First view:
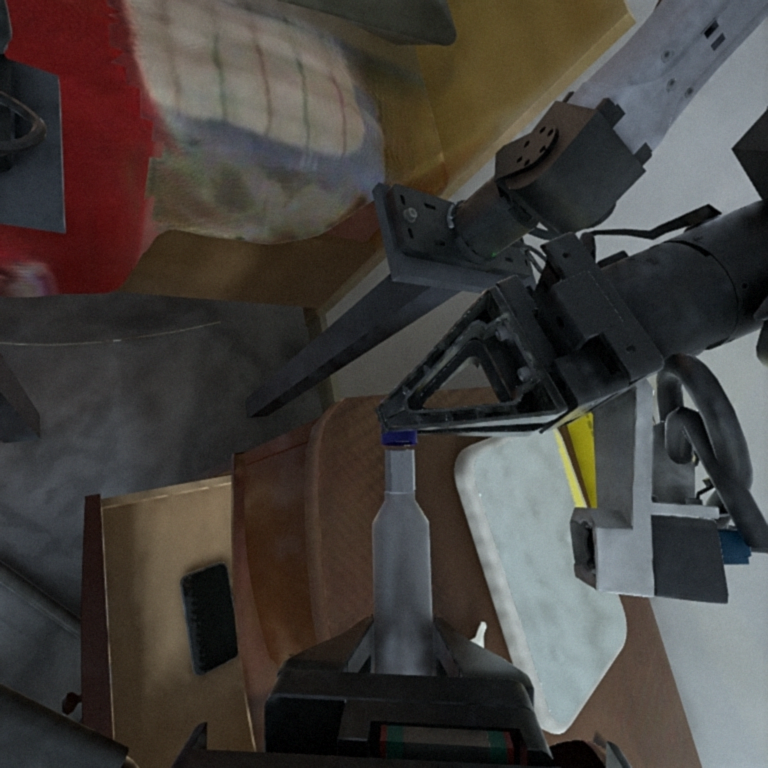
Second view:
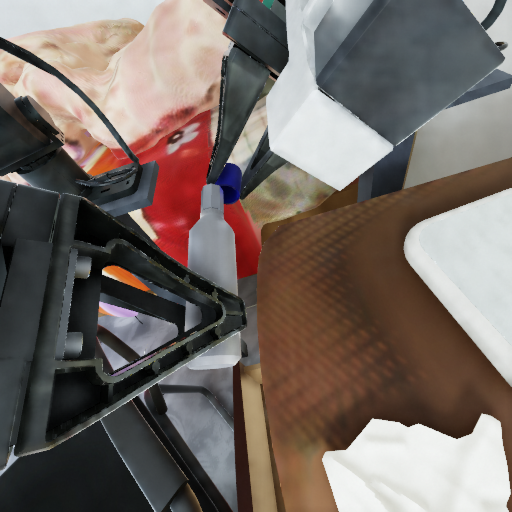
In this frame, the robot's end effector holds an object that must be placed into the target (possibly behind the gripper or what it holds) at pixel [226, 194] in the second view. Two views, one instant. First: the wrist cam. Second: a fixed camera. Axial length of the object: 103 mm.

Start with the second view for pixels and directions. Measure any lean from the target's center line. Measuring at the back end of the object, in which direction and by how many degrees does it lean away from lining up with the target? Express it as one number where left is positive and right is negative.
-9°

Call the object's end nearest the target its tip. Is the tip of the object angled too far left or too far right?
Too far left

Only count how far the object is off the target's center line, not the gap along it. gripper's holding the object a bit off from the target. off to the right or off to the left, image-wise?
to the left

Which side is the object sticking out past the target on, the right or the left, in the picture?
left

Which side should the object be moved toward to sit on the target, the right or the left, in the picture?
right

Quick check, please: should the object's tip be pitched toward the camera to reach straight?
No

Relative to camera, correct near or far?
Far
